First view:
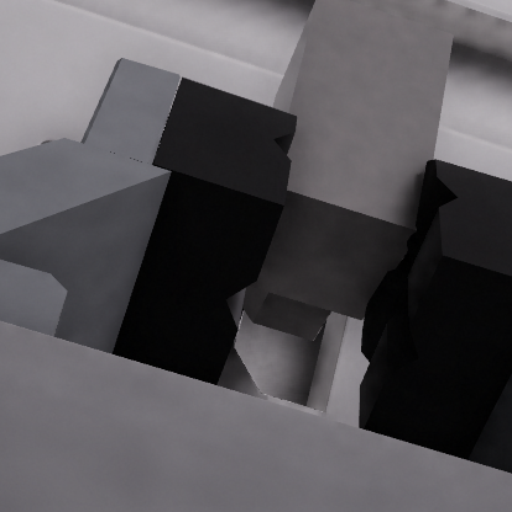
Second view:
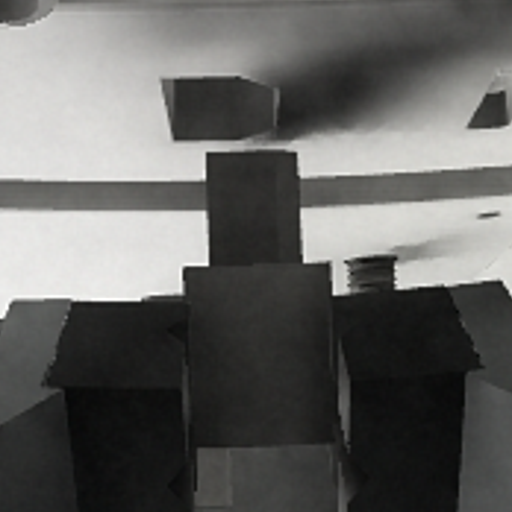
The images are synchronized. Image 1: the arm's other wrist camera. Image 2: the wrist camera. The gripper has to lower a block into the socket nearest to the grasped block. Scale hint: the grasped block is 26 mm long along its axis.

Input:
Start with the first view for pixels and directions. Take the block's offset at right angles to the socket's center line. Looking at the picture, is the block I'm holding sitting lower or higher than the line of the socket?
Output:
higher
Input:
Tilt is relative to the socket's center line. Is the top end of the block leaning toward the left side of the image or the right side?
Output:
Right side
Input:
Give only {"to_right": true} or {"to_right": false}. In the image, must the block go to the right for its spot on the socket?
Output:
{"to_right": true}
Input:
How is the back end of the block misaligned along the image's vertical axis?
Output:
Tilted up
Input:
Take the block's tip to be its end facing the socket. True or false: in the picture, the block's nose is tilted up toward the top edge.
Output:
False
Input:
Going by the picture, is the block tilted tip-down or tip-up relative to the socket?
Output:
tip-down
